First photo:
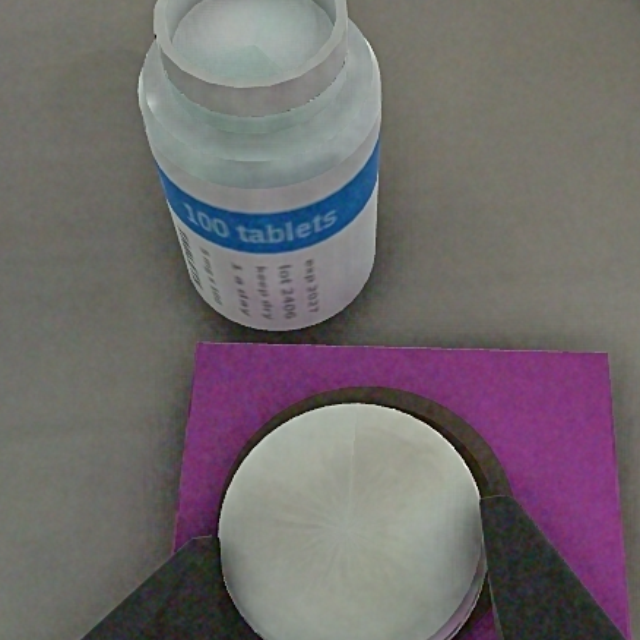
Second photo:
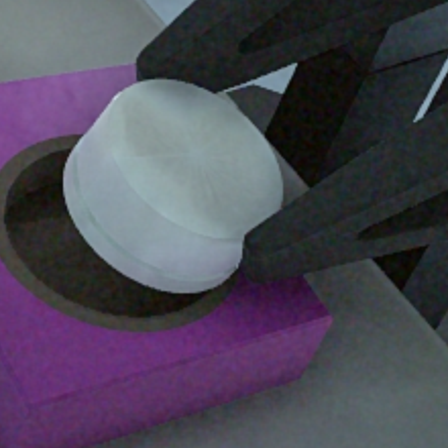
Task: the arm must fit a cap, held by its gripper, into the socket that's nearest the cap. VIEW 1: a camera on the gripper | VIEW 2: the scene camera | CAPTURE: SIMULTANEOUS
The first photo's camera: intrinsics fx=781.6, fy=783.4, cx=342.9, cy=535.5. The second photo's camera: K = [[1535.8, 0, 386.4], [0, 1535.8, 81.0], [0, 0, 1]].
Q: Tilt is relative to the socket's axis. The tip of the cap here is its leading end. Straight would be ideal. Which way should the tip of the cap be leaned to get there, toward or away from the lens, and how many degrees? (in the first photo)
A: Toward the lens, 8.4°

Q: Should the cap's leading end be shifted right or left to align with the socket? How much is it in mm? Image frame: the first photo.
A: Right, 0.2 mm

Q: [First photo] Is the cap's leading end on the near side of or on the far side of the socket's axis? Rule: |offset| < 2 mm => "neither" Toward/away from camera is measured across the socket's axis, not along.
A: Near side

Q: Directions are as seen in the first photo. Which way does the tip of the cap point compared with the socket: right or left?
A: Right

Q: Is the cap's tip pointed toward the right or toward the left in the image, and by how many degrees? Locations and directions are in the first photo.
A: Toward the right, 8.4°
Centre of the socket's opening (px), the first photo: x=366, y=518
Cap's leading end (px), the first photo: x=363, y=551
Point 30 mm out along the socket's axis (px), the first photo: x=370, y=389
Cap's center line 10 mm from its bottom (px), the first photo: x=349, y=534
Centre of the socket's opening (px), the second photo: x=117, y=227
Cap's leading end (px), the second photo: x=156, y=207
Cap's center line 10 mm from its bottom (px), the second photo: x=191, y=164
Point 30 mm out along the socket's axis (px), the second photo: x=182, y=67
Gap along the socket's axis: 2.9 mm
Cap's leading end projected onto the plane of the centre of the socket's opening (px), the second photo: x=150, y=221
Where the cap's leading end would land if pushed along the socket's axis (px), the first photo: x=363, y=559

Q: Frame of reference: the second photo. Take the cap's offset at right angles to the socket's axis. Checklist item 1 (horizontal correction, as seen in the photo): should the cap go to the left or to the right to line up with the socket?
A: Left

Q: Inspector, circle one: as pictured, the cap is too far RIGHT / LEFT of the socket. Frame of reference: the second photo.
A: Right
